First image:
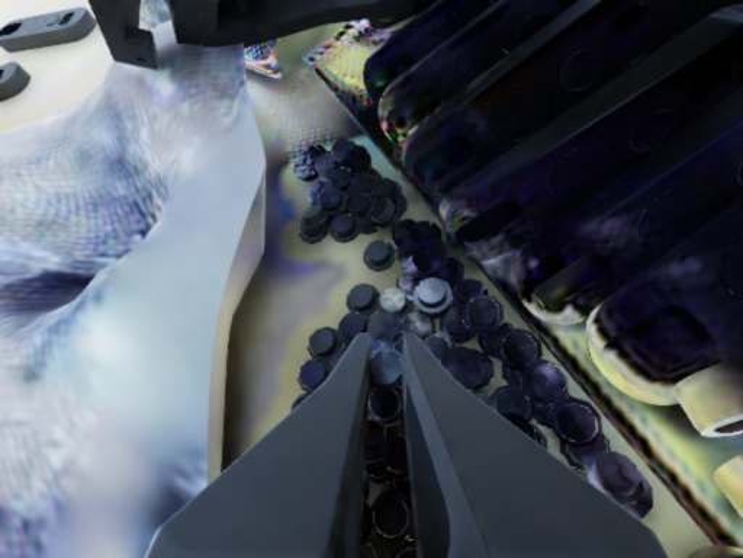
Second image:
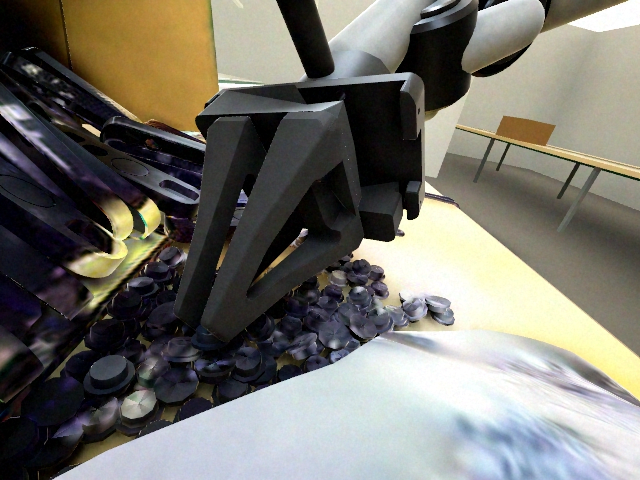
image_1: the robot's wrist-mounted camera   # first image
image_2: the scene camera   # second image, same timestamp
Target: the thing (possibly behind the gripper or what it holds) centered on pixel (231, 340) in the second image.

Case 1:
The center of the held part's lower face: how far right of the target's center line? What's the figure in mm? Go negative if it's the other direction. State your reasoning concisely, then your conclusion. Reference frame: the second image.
Leading end at (211, 340), target at (231, 340)
Gap along the axis ≈ 5.9 mm
Pushed straight on, it lands at (210, 352)
Its miss has a component of 20.7 px left
Scale that way ≈ 2.82 px/mm
Offset = 20.7 / 2.82 = 7.3 mm
So: -7.3
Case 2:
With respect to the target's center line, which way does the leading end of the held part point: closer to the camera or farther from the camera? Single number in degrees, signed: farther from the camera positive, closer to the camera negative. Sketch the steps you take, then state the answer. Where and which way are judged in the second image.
If it were straight, the held part would be seen about 44° from end-on
It's seen about 61° from end-on
Its tail end leans 61 - 44 = 17° farther from the camera, so its leading end points closer to the camera
So: -17
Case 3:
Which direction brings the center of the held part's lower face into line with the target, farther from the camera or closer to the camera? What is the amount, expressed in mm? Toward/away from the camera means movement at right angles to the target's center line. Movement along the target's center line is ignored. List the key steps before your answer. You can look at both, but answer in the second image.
The second image: leading end at (211, 340), target at (231, 340)
The first image: leading end at (385, 368), target at (383, 402)
Let g be the gap along the axis, d the offset away from the second image's camera, and s the offset to the right in the second image
s ≈ -7.3 mm
In the second image it looks 0.1 mm out along the axis: 0.69 g + 0.72 d + 0.03 s = 0.1
In the first image it looks 5.7 mm out along the axis: 0.26 g - 0.96 d + 0.13 s = 5.7
Solving: g = 6.0 mm, d = -5.3 mm
So: farther, 5.3 mm
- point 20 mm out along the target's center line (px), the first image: (368, 389)
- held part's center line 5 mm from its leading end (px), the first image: (385, 367)
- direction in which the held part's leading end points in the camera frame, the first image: [0.00, 0.28, 0.96]
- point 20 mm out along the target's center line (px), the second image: (235, 299)
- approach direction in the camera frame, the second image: [-0.19, 0.88, 0.44]
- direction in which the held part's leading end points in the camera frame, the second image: [-0.07, 0.98, 0.19]
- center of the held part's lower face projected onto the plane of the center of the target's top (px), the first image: (389, 373)
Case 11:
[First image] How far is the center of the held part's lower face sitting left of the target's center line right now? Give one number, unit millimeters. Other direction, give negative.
-1.9
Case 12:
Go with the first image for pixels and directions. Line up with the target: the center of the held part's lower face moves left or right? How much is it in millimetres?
left, 1.9 mm
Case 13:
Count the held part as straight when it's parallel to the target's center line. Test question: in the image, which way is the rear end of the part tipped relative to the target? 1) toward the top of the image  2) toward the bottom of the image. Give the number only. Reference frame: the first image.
2
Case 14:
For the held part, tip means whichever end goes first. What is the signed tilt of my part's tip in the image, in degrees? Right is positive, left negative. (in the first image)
-13°
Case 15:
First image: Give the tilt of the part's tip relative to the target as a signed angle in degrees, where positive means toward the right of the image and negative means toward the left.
-13°
